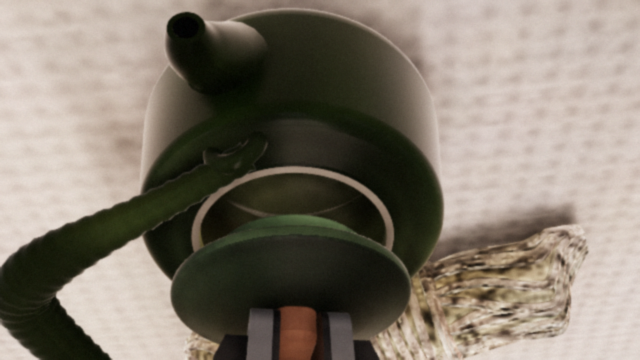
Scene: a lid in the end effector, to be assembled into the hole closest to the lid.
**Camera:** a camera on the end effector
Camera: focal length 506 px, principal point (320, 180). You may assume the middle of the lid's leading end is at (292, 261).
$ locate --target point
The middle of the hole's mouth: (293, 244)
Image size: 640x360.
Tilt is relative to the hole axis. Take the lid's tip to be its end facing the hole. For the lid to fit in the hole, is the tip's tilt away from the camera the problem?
No
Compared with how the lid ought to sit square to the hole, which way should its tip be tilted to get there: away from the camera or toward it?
Away from the camera
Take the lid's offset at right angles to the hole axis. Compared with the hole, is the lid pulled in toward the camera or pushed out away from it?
Pushed out
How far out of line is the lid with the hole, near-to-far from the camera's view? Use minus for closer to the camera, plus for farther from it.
+0.6 mm
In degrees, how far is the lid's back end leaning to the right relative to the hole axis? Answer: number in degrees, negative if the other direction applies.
0
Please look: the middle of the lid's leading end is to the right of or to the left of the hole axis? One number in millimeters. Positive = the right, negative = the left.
-0.5
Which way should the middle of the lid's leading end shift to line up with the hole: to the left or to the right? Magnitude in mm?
right, 0.5 mm
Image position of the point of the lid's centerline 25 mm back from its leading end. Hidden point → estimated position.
(293, 349)
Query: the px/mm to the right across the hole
3.6
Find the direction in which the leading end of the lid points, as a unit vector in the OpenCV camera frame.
[-0.05, -0.74, 0.67]
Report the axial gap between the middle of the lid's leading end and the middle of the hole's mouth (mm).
5.6 mm
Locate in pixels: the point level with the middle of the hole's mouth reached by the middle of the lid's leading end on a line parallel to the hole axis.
(292, 246)
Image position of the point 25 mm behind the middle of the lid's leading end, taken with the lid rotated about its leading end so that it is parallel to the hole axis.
(292, 343)
